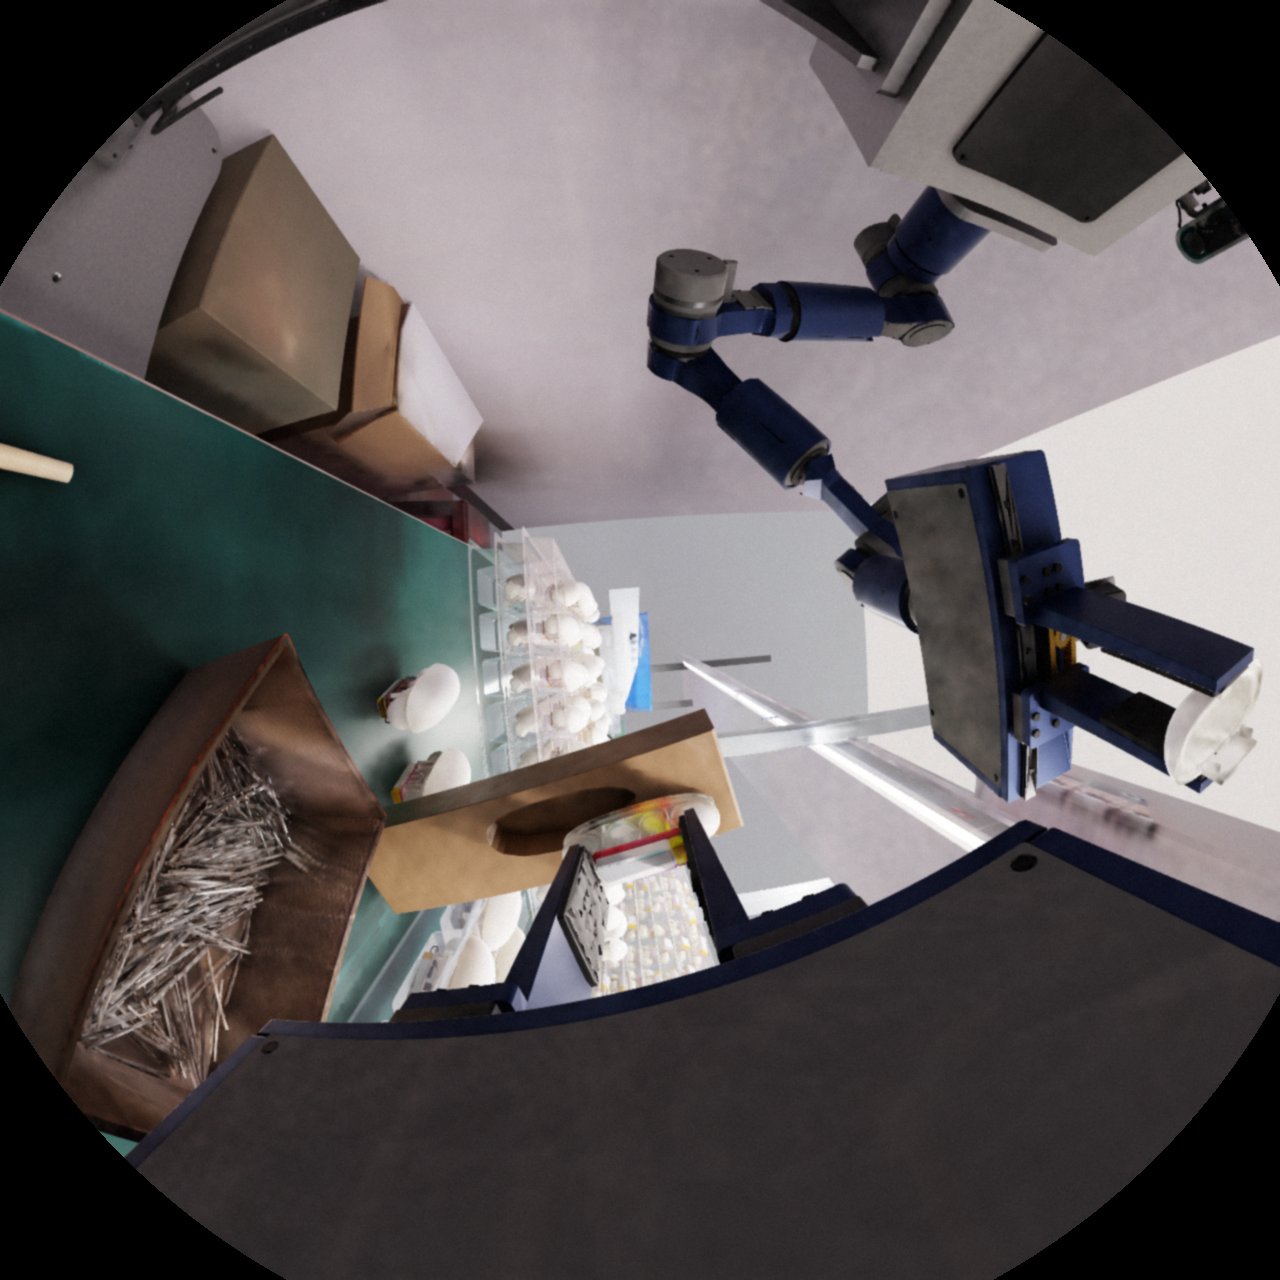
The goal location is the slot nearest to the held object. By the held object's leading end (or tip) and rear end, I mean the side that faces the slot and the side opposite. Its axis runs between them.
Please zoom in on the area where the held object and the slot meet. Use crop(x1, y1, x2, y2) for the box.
crop(400, 640, 840, 1080)
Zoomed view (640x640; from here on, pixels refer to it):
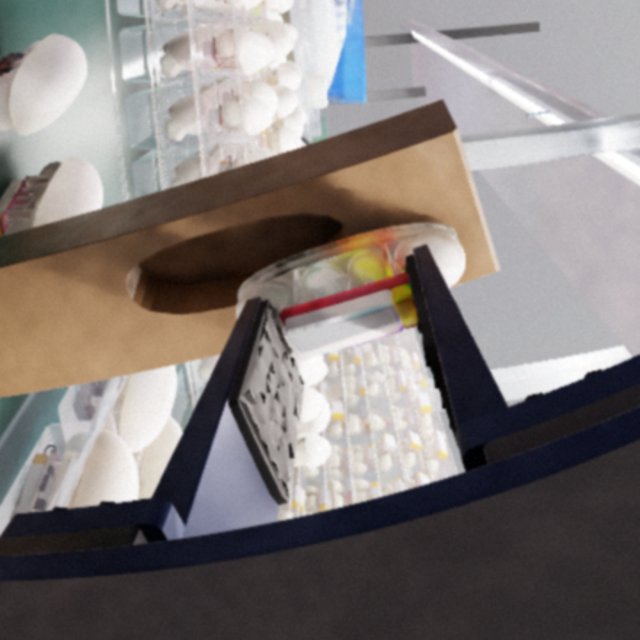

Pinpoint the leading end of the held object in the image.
(347, 272)

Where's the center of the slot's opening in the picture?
(234, 267)

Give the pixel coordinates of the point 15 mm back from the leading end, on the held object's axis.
(351, 309)

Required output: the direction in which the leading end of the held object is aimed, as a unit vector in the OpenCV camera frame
[-0.07, -0.26, 0.96]

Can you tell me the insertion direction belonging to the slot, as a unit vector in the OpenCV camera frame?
[-0.07, -0.24, 0.97]

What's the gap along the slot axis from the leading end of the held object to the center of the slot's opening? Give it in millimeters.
3.1 mm

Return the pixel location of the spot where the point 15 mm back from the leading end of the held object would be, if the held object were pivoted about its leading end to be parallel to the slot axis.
(351, 308)

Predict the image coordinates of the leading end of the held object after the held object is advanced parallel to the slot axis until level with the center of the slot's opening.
(346, 266)

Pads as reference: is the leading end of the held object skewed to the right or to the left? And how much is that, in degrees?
1 deg right

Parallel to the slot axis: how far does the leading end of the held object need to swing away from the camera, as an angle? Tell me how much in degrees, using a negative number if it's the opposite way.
+1

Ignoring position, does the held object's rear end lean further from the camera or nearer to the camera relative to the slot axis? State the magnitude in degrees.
1 deg further
